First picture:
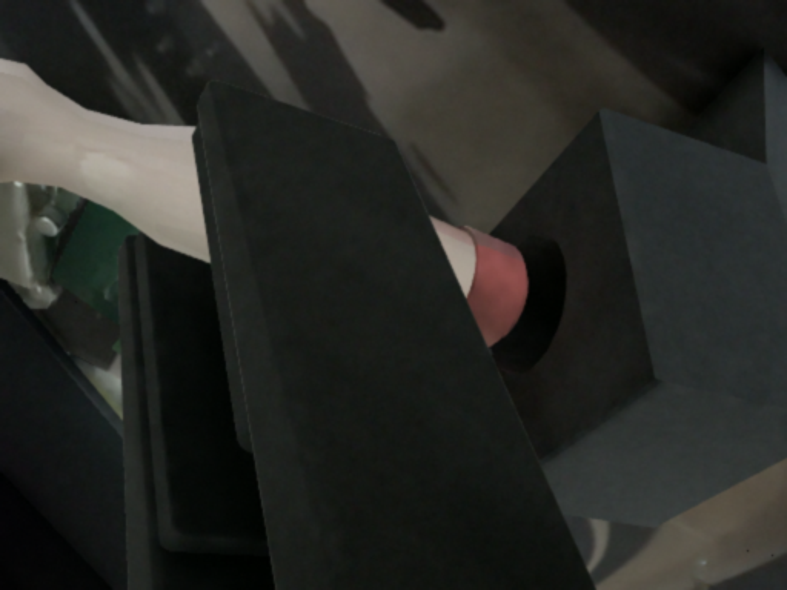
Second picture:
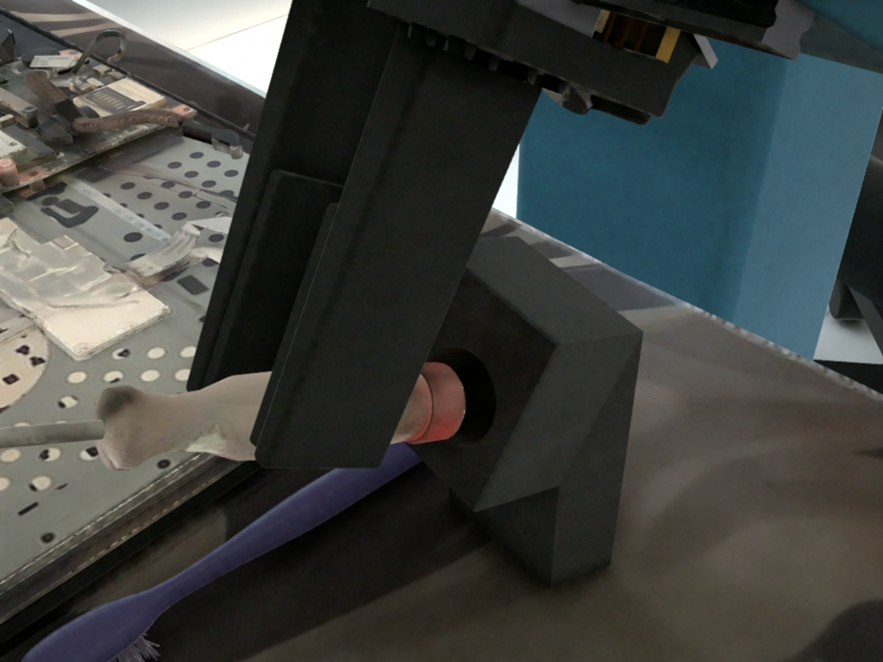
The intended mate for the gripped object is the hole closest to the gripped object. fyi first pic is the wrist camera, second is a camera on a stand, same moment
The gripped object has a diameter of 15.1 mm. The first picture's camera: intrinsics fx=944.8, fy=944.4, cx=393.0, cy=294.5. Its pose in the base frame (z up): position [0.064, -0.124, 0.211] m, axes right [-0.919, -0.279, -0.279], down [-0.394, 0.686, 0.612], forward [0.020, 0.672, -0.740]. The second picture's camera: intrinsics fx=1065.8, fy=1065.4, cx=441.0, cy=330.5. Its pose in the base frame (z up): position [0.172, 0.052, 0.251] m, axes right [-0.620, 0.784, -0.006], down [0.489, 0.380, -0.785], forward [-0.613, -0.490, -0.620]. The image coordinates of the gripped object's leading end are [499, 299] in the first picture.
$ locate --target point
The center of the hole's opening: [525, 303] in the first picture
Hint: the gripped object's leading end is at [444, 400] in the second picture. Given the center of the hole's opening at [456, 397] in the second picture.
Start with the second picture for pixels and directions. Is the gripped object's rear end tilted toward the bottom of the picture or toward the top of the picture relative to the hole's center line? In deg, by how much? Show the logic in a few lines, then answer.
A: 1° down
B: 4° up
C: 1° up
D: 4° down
Leading end at [444, 400]
50 mm back along its center line: [211, 420]
If it were straight, that would be at [231, 441]
The difference has a component of 24.6 px toward the top of the picture
At about 6.28 px/mm, that's 24.6 / 6.28 = 3.9 mm
Its rear end leans asin(3.9 / 50) = 4° that way, so its leading end points toward the bottom of the picture
Final answer: B
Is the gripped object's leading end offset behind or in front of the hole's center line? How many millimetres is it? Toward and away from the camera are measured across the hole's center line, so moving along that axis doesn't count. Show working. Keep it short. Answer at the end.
The second picture: leading end at [444, 400], hole at [456, 397]
The first picture: leading end at [499, 299], hole at [525, 303]
Let g be the gap along the axis, d the offset away from the second picture's camera, and s the offset downward in the second picture
s ≈ 0.2 mm
In the second picture it looks 2.4 mm out along the axis: 0.68 g + 0.74 d = 2.4
In the first picture it looks 3.5 mm out along the axis: 0.87 g - 0.06 d + 0.49 s = 3.5
Solving: g = 3.9 mm, d = -0.3 mm
Final answer: In front, 0.3 mm
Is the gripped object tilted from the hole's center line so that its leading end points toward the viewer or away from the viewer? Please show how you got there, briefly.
If it were straight, the gripped object would be seen about 43° from end-on
It's seen about 49° from end-on
Its rear end leans 49 - 43 = 6° away from the viewer, so its leading end points toward the viewer
Final answer: Toward
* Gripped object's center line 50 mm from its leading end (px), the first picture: [140, 172]
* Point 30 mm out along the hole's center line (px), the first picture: [319, 253]
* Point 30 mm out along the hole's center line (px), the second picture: [342, 419]
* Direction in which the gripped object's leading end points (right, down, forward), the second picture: [0.75, -0.02, 0.66]
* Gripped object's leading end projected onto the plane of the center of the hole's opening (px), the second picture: [457, 398]
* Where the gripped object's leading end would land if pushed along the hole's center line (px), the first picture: [524, 305]
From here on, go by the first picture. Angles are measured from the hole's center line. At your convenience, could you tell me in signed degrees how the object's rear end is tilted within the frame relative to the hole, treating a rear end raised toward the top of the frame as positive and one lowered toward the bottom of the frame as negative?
+5°
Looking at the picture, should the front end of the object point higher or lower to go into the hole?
higher
